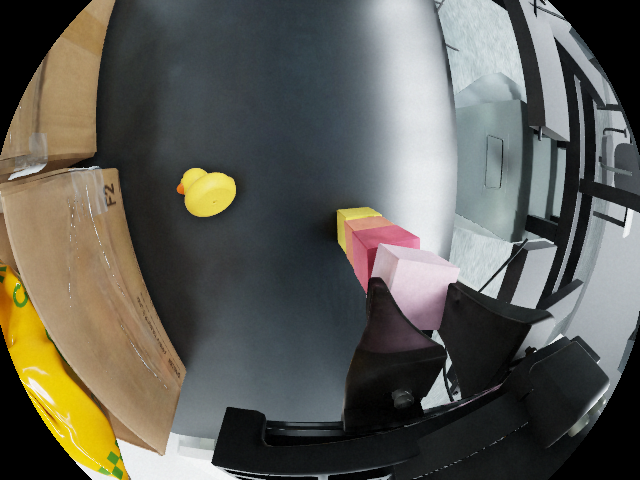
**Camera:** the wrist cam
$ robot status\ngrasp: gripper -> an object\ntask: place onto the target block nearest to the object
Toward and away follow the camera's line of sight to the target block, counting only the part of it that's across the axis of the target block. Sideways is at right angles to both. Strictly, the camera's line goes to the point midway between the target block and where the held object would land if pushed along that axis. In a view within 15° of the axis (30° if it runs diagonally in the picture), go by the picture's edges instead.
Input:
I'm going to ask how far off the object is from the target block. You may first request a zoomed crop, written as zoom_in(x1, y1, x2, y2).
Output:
zoom_in(340, 220, 450, 330)
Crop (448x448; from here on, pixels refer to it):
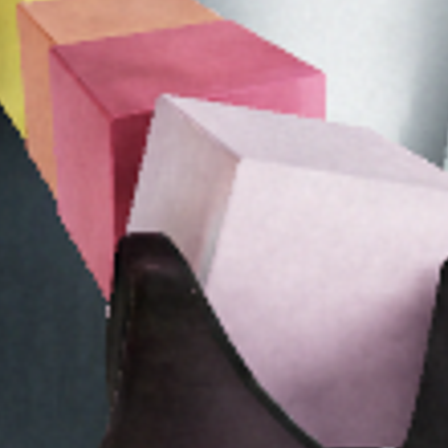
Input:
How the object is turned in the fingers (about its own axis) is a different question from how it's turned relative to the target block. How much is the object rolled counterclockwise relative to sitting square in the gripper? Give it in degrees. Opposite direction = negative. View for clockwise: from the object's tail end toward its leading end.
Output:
-10
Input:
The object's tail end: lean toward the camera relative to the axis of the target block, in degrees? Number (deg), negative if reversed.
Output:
11
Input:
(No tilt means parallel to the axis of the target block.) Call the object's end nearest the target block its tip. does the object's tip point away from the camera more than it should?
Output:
yes
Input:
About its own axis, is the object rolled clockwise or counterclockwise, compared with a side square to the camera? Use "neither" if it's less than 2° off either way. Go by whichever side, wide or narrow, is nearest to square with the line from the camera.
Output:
Counterclockwise
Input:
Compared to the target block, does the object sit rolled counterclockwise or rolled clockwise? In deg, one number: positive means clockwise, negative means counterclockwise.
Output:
16
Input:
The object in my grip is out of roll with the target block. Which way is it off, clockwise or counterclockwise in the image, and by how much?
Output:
Clockwise, by 16°.
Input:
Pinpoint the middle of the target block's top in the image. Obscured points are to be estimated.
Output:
(223, 198)
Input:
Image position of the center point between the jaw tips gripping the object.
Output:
(260, 278)
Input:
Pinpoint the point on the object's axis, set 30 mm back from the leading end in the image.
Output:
(322, 308)
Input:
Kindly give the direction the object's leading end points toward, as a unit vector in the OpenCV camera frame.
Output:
[-0.01, -0.19, 0.98]
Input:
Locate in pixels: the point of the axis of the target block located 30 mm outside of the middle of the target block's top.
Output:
(320, 299)
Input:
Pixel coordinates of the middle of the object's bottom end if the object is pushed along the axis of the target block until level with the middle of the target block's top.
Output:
(219, 200)
